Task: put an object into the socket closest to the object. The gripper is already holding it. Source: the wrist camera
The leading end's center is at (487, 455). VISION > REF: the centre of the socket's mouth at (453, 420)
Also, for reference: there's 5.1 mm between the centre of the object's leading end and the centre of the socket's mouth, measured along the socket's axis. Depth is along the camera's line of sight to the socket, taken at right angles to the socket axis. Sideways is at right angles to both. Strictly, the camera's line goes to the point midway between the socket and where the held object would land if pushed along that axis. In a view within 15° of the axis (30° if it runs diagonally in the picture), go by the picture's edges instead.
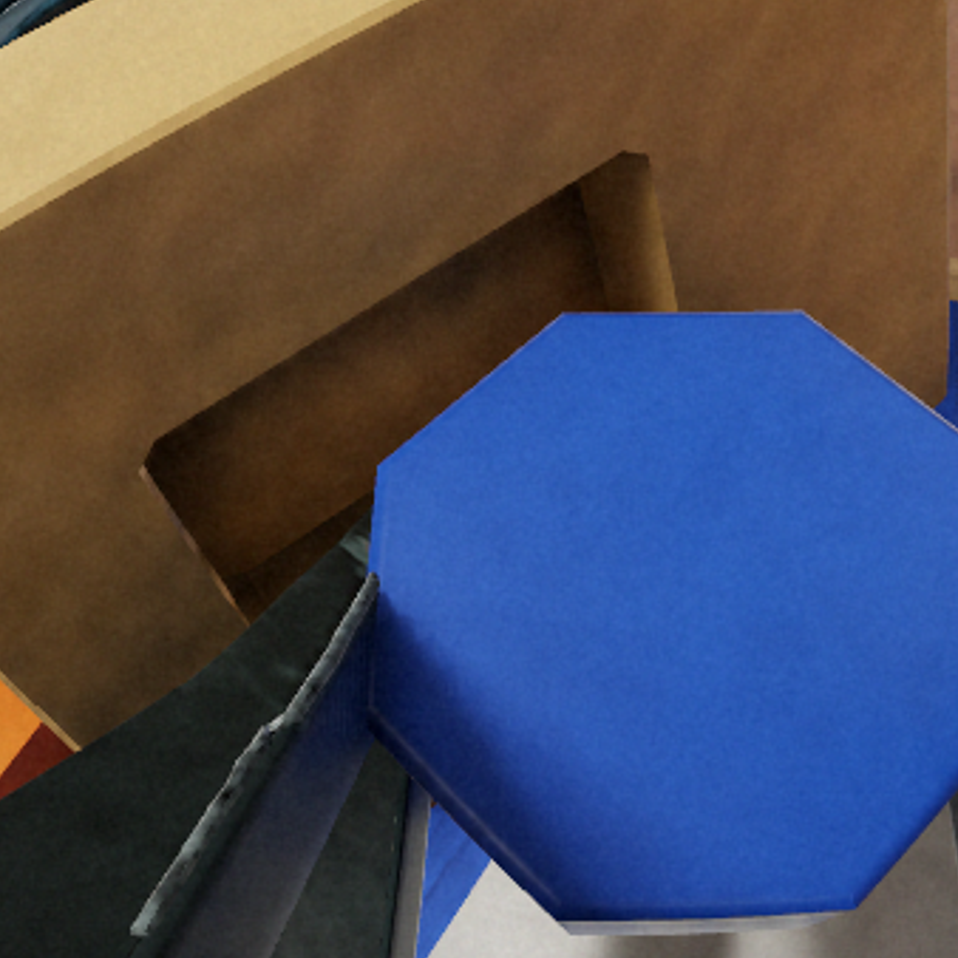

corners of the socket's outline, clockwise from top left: (128, 457), (644, 137), (692, 386), (283, 673)
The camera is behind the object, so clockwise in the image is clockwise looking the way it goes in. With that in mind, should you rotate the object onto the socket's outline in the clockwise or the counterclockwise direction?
Rotate it in the clockwise direction.
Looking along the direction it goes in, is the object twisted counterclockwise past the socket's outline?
Yes.
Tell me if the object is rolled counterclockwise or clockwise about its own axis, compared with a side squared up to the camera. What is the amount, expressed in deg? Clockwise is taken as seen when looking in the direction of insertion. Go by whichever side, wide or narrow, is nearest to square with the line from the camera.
14° clockwise
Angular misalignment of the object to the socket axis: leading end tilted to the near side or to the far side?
near side
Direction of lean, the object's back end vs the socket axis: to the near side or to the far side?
far side
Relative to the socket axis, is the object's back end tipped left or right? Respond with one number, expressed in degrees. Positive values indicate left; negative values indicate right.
-1
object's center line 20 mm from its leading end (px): (667, 621)
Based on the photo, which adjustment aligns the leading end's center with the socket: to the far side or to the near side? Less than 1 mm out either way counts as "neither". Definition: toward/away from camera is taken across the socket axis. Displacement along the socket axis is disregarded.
neither
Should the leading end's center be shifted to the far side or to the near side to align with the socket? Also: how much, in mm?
0.3 mm to the near side
